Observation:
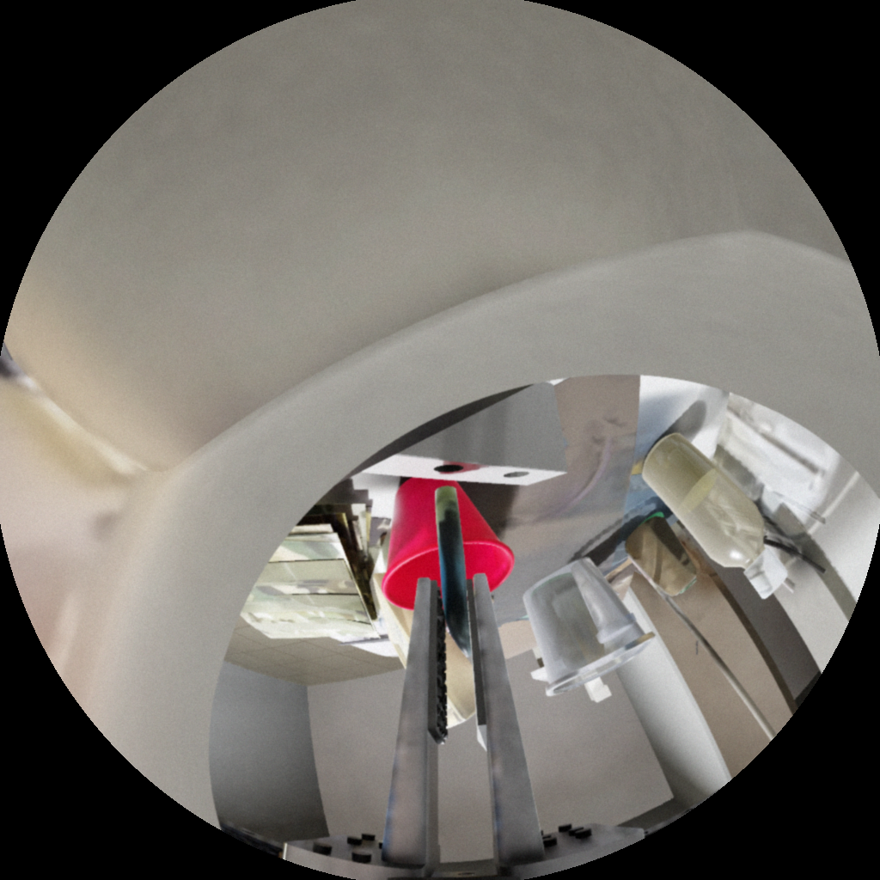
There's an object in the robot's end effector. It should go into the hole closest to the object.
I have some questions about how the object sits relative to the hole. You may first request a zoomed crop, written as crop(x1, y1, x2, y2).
crop(360, 440, 510, 590)
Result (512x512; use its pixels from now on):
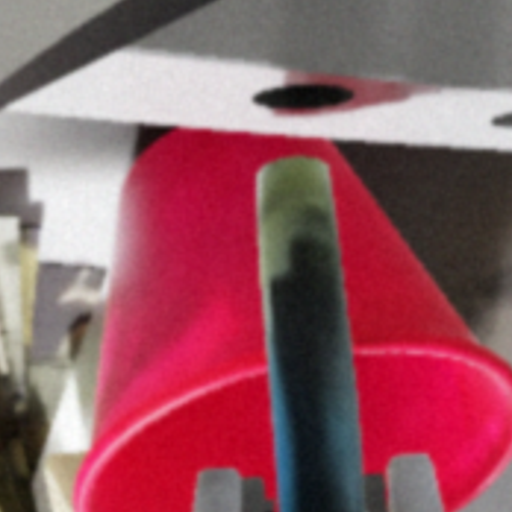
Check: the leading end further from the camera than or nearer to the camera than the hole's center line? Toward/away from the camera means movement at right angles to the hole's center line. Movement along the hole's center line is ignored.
Further
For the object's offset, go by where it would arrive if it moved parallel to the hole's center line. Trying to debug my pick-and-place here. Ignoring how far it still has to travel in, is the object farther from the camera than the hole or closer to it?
Farther
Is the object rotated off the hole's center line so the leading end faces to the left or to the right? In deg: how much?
Left, 3°
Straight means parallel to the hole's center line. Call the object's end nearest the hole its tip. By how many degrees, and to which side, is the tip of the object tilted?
3° to the left
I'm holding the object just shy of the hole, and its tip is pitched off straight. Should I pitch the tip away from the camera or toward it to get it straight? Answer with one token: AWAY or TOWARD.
TOWARD
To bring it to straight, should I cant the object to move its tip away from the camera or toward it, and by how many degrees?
Tip toward the camera, 17°
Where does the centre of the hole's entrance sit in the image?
(303, 97)
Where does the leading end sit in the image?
(292, 173)
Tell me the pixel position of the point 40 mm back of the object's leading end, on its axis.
(321, 487)
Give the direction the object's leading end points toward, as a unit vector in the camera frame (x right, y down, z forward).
[-0.07, -0.80, 0.59]
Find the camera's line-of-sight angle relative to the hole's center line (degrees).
76°
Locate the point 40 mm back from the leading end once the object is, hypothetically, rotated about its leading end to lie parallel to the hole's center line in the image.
(301, 490)
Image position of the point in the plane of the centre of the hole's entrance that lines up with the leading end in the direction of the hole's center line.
(290, 107)
